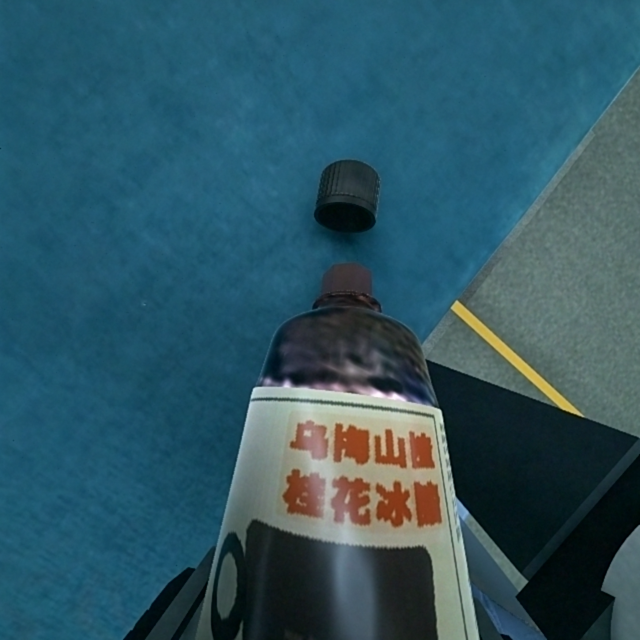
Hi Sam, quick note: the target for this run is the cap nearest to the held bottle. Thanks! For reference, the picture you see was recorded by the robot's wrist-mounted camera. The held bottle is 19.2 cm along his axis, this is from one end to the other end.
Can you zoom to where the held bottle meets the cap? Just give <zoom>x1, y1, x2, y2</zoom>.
<zoom>210, 170, 510, 470</zoom>
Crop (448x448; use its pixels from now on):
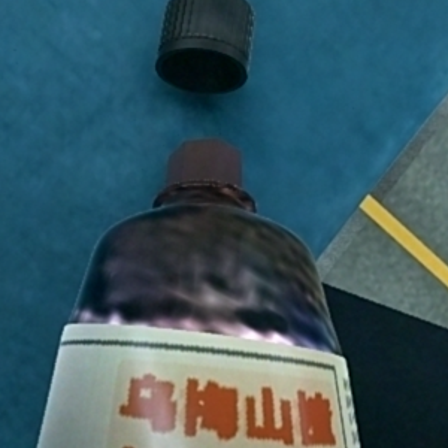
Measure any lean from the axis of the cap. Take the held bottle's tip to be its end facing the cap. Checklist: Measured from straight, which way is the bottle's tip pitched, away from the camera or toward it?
The tip is pitched 27° away from the camera.
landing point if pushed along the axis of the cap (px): (218, 78)
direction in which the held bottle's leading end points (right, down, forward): [0.09, -0.88, 0.46]
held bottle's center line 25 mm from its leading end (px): (202, 230)
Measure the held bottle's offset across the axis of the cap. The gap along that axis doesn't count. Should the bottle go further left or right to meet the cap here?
left
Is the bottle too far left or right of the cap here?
right
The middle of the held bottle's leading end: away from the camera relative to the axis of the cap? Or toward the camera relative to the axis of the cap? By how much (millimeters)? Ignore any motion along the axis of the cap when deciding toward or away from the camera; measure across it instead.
1.1 mm away
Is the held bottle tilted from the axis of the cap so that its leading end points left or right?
left
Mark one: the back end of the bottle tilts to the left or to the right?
right
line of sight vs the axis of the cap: 63°
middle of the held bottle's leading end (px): (205, 163)
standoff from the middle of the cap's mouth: 29.1 mm
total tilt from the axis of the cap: 27°
